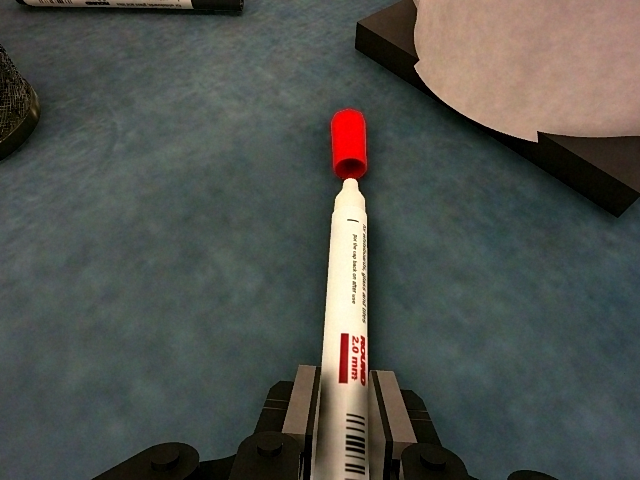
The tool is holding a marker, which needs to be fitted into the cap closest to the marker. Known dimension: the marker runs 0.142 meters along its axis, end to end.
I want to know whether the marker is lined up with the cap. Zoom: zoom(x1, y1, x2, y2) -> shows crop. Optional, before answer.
zoom(320, 150, 420, 250)
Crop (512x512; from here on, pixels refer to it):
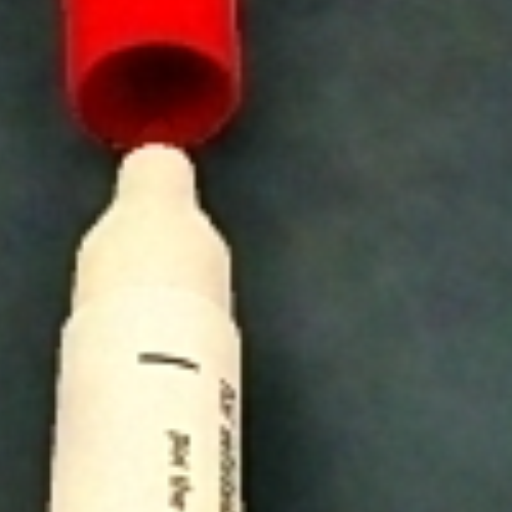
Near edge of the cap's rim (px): x=152, y=44
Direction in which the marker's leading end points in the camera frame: [0.07, -0.78, 0.62]
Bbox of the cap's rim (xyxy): [80, 44, 229, 147]
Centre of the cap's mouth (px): x=154, y=97

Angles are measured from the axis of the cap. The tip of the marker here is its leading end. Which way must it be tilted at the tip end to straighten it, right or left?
left

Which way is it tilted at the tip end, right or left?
right
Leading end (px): x=157, y=125

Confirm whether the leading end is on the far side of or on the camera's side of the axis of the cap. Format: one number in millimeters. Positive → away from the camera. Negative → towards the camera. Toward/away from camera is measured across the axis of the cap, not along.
-0.2
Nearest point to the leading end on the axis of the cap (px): x=155, y=127
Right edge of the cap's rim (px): x=229, y=93
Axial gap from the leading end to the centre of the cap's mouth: 3.5 mm
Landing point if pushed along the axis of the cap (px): x=156, y=96

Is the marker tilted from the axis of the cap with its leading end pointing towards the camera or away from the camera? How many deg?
Away, 5°

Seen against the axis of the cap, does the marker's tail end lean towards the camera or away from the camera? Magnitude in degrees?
Towards, 5°
